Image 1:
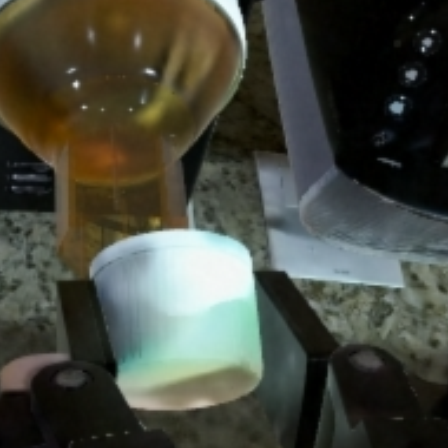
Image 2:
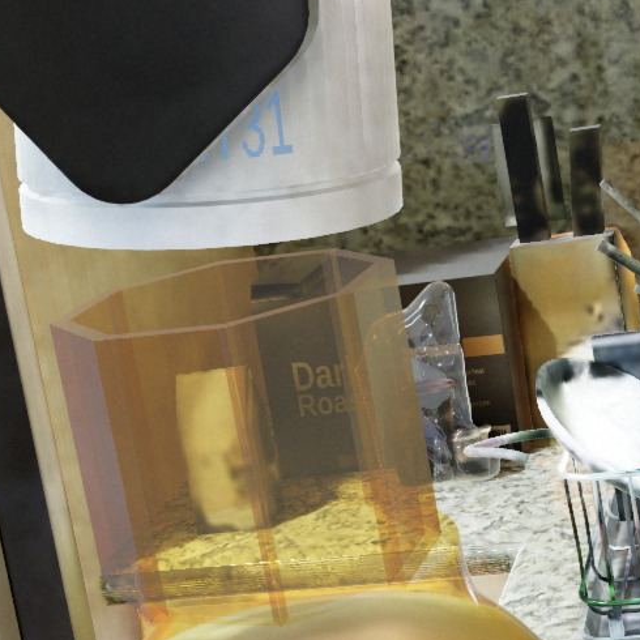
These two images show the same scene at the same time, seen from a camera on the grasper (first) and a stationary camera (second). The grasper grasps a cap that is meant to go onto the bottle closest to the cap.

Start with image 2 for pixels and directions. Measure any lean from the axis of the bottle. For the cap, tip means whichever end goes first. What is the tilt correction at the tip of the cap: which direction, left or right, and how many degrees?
Right, 6°
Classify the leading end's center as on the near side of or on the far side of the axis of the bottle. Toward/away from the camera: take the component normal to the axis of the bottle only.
far side
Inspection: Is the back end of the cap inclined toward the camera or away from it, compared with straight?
The back end is inclined 2° toward the camera.
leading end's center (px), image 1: [170, 267]
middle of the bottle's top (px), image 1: [123, 250]
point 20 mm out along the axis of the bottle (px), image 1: [128, 339]
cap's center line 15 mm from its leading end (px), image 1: [174, 338]
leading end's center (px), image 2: [213, 214]
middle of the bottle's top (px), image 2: [221, 290]
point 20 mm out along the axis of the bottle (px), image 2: [173, 33]
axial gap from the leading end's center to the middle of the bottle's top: 4.7 mm
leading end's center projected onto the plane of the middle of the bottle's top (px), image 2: [223, 269]
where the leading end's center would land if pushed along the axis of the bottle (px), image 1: [168, 247]
